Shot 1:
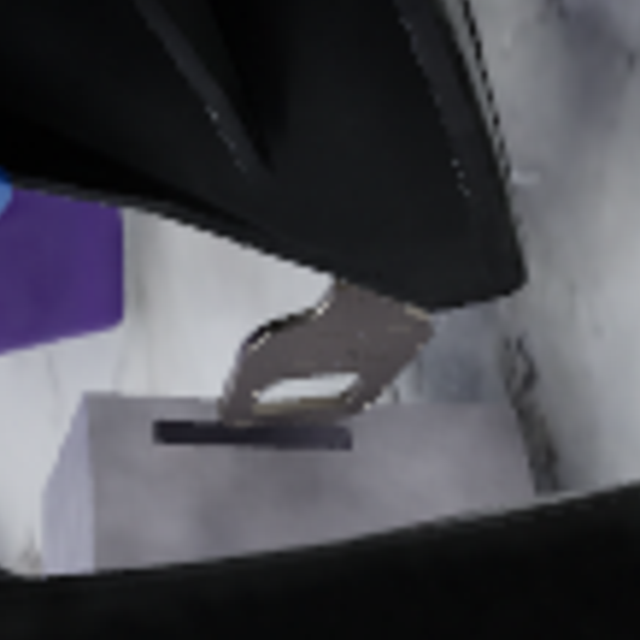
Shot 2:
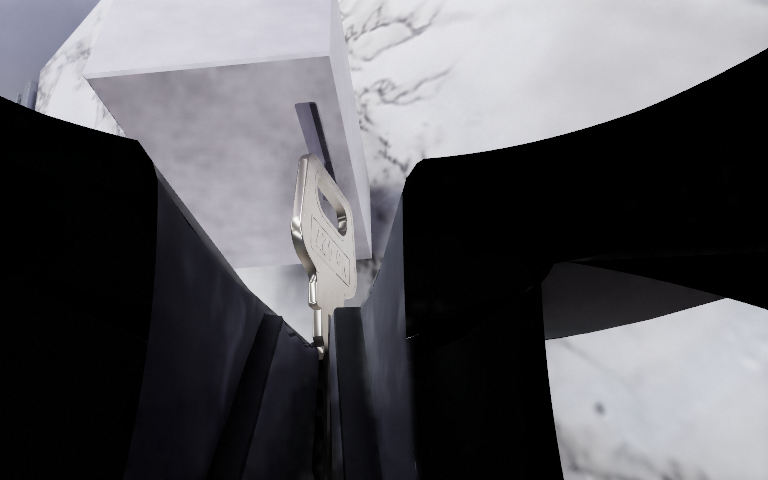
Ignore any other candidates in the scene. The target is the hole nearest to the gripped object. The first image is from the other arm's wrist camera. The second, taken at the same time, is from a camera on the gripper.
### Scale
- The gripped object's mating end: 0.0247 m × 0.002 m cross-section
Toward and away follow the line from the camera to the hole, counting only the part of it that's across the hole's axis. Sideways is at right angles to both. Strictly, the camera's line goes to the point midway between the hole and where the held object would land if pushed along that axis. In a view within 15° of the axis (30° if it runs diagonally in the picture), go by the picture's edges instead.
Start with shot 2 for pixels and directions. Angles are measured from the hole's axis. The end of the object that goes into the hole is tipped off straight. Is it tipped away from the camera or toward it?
toward
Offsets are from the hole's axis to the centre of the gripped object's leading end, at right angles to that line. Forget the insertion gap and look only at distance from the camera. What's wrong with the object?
Too far from the camera.
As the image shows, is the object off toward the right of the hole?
Yes
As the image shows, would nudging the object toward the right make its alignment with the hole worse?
Yes
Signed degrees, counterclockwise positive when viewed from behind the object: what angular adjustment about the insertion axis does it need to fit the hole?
-11
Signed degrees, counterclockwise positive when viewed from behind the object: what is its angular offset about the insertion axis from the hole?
+11
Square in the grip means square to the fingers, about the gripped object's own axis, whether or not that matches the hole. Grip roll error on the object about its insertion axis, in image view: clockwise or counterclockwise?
counterclockwise
